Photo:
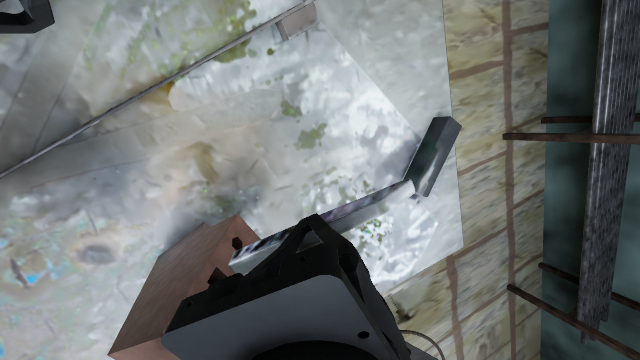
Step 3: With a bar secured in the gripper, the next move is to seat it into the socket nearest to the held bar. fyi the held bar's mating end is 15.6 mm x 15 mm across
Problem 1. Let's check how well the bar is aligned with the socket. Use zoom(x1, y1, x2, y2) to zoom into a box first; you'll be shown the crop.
zoom(160, 210, 300, 350)
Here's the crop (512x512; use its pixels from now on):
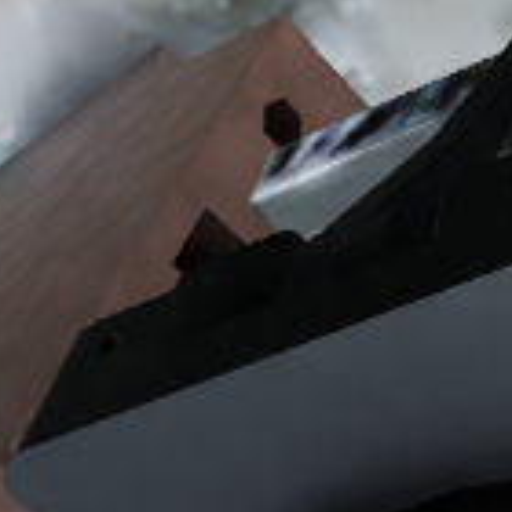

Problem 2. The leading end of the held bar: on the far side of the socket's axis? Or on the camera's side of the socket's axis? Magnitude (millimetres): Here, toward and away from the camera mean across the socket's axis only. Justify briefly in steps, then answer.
Leading end at (277, 198), socket at (212, 255)
Gap along the axis ≈ 32.2 mm
Pushed straight in, it lands at (173, 242)
Its miss has a component of 33.8 px towards the camera
Scale that way ≈ 3.66 px/mm
Offset = 33.8 / 3.66 = 9.2 mm
Answer: camera's side, 9.2 mm

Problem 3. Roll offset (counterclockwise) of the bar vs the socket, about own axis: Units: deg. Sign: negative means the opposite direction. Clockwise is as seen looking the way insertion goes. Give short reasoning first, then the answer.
Across its leading end, its midline runs from (257, 175) to (297, 220)
Matched to the socket, that would run from (257, 175) to (297, 220)
So it's rolled about 0°
Answer: 0

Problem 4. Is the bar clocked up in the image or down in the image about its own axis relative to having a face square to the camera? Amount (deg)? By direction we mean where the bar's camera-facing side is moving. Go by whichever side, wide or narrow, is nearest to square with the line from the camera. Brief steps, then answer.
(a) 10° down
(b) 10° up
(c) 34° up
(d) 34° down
Across its leading end, its midline runs from (257, 175) to (297, 220)
Square to the camera, that would run from (266, 165) to (288, 231)
So it's rolled about 34° down in the image
Answer: d

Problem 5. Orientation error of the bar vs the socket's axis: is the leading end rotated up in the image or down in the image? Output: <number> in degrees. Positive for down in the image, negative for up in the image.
0

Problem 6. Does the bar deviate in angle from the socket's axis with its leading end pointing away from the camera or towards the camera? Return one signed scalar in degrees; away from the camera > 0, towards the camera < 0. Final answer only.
-8

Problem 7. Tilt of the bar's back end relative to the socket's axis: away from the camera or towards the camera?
away

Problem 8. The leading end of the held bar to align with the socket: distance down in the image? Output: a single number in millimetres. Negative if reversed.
6.1

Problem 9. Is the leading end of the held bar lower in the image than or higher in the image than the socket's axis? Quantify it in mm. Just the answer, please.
higher, 6.1 mm
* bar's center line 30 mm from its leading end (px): (395, 147)
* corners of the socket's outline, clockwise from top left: (205, 206), (249, 246), (219, 306), (171, 264)
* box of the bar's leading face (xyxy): [245, 150, 307, 248]
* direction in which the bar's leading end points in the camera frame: [-0.89, 0.42, 0.19]
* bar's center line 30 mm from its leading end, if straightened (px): (385, 152)
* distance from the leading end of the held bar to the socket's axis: 11.1 mm
